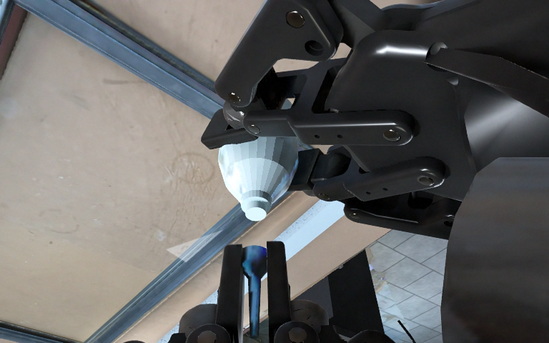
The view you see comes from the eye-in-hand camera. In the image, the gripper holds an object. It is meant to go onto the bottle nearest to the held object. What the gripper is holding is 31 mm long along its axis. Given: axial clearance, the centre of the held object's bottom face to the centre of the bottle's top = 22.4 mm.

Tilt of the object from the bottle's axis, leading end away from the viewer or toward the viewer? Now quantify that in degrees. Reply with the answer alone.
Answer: 1.0 degrees toward
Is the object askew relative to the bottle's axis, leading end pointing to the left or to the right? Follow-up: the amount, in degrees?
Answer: 0.1 degrees right
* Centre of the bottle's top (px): (255, 214)
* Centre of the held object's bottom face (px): (254, 255)
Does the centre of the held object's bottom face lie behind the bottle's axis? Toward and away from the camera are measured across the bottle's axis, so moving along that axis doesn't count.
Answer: No
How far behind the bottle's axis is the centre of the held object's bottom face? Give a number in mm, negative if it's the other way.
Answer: -1.9
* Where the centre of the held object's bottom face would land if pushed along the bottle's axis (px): (255, 211)
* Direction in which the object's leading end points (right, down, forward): [-0.02, -0.70, 0.72]
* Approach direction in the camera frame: [-0.02, -0.68, 0.73]
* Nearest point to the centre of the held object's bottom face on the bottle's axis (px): (255, 258)
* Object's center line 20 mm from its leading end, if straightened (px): (253, 303)
